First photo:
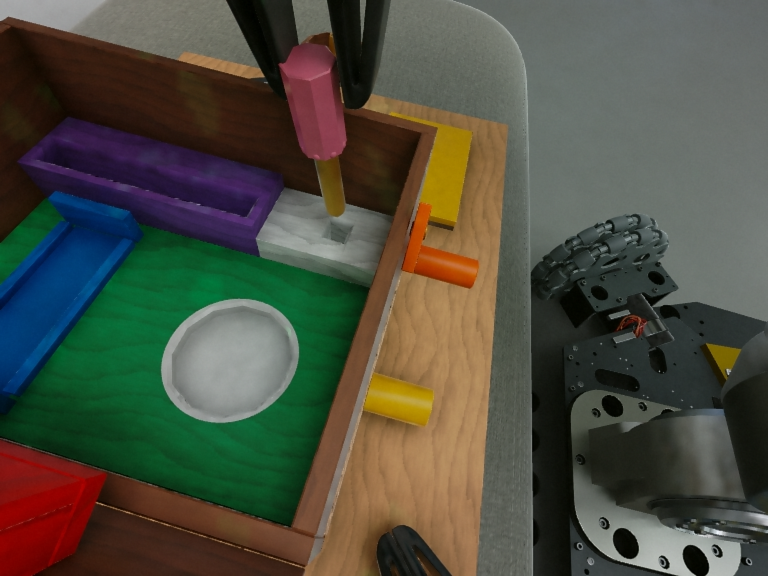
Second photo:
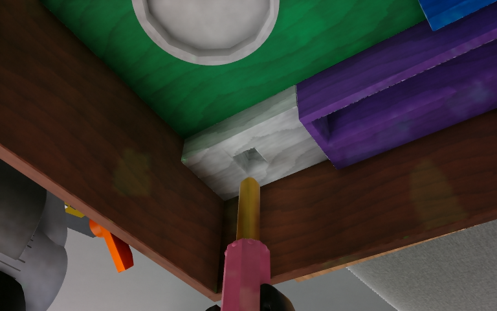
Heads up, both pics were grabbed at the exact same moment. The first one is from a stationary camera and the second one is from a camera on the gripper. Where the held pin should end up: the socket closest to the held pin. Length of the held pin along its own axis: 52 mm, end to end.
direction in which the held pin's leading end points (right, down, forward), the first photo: [0.01, 0.44, 0.90]
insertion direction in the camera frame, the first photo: [-0.11, 0.52, 0.85]
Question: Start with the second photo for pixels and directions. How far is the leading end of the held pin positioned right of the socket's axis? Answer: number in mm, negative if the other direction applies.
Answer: -0.1
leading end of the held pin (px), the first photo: (336, 213)
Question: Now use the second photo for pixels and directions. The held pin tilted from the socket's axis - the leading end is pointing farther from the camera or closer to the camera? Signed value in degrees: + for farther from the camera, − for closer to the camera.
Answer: 9
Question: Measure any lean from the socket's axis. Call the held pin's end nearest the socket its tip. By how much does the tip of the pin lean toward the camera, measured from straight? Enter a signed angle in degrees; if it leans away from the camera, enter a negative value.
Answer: -9°
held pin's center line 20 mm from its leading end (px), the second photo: (248, 227)
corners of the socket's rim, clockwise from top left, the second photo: (233, 157), (254, 148), (268, 163), (247, 172)
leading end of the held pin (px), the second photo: (249, 180)
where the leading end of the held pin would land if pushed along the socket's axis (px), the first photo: (336, 231)
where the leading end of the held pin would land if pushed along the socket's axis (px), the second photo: (250, 159)
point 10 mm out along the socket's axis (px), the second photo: (250, 183)
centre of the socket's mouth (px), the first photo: (337, 230)
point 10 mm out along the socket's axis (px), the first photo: (337, 210)
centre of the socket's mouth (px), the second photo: (250, 160)
